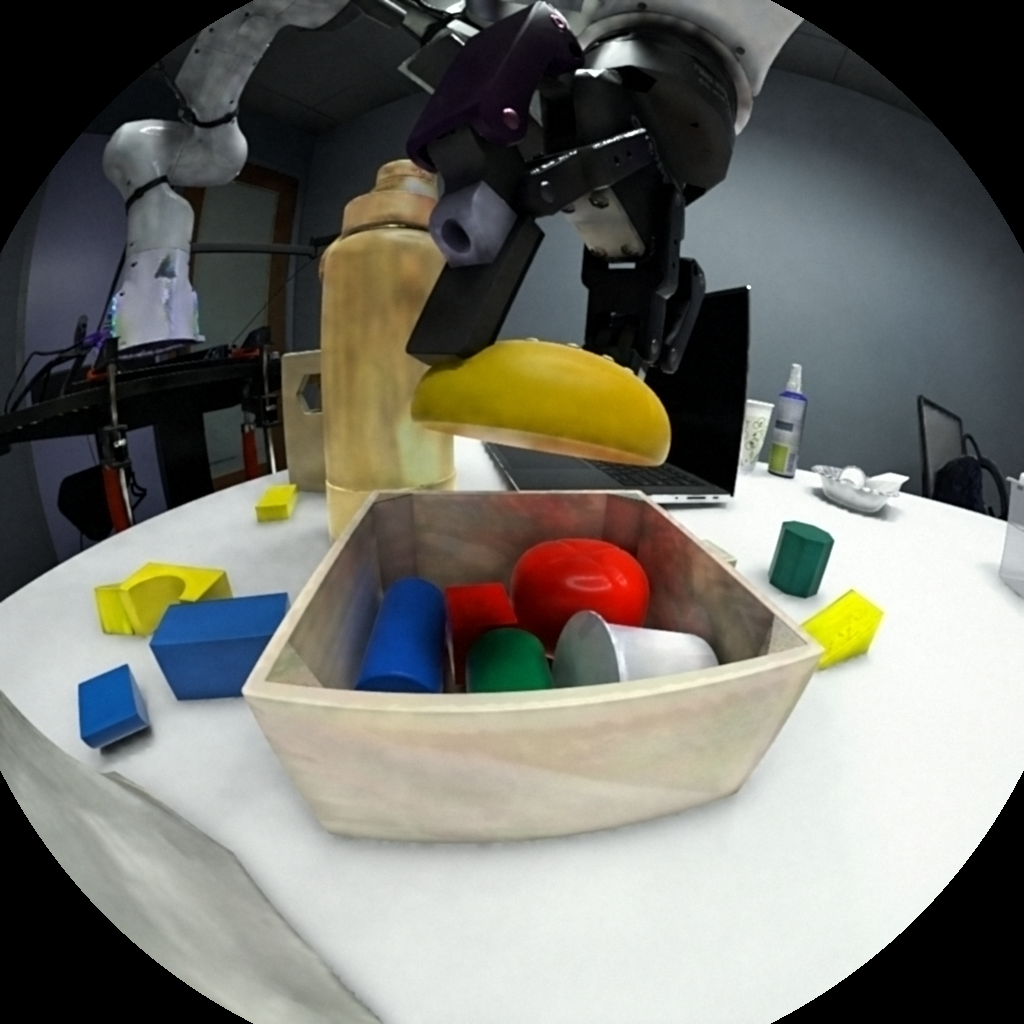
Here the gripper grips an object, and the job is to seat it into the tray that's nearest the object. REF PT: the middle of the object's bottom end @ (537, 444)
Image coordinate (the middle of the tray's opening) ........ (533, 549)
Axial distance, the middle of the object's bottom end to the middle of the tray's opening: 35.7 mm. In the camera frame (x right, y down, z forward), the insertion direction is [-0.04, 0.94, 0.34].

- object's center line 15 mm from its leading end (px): (546, 388)
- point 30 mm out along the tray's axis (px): (538, 456)
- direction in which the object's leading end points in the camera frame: [-0.16, 0.98, 0.12]
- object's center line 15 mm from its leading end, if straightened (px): (540, 386)
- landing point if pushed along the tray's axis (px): (529, 568)
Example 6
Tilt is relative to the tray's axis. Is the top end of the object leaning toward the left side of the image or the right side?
Right side
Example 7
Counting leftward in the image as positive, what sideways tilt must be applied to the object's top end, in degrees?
6.1°
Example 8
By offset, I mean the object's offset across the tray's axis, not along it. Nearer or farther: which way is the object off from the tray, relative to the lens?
Nearer
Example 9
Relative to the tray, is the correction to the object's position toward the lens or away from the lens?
Away from the lens
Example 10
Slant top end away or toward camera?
toward
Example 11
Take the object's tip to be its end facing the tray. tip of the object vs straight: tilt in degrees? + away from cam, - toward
-13.6°
